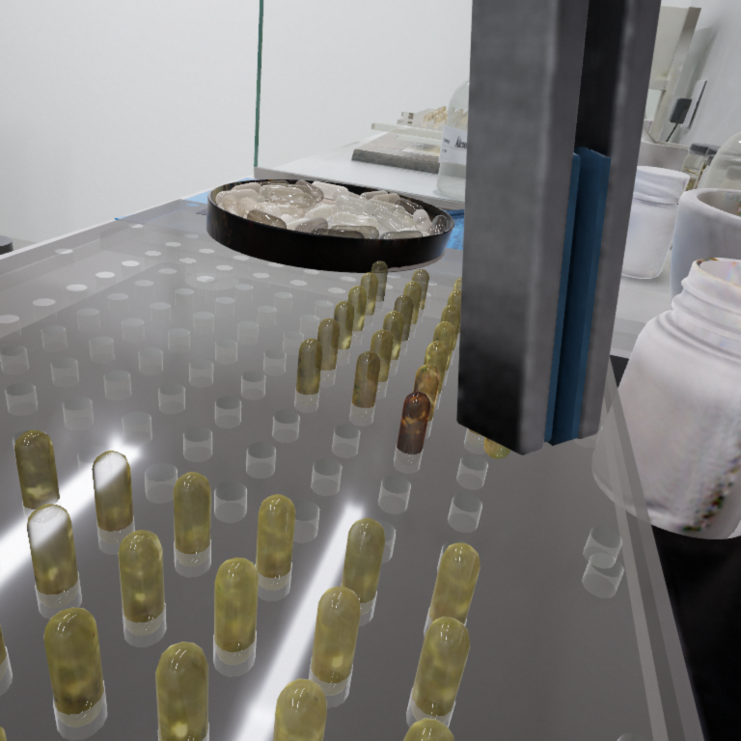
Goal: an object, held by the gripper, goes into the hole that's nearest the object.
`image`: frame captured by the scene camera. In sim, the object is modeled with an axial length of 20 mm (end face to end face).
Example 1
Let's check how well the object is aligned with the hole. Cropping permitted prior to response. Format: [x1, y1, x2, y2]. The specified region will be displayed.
[440, 410, 540, 510]
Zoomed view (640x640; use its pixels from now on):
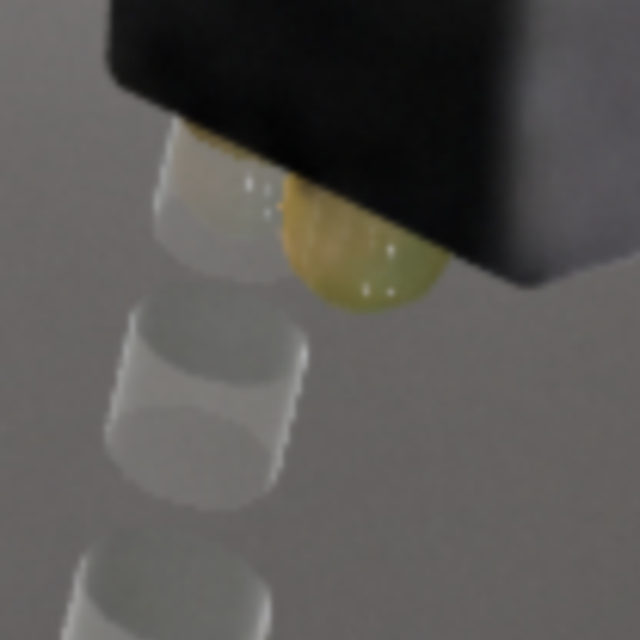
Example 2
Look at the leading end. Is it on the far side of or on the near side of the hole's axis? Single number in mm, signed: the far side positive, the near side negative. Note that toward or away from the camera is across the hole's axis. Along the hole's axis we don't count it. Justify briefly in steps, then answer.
Leading end at [350, 299], hole at [220, 333]
Gap along the axis ≈ 4.7 mm
Pushed straight in, it lands at [322, 408]
Its miss has a component of 45.9 px to the near side
Scale that way ≈ 15.5 px/mm
Offset = 45.9 / 15.5 = 3.0 mm
Answer: -3.0
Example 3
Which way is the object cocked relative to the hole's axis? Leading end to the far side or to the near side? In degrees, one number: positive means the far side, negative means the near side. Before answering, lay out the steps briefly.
Leading end at [350, 299]
10 mm back along its center line: [411, 53]
If it were straight, that would be at [412, 54]
The difference has a component of 0.5 px to the far side
At about 14.25 px/mm, that's 0.5 / 14.25 = 0.0 mm
Its back end leans asin(0.0 / 10) = 0° that way
Answer: 0
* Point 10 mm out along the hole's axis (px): [275, 99]
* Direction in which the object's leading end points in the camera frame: [-0.12, 0.89, 0.45]
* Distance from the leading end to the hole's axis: 5.1 mm
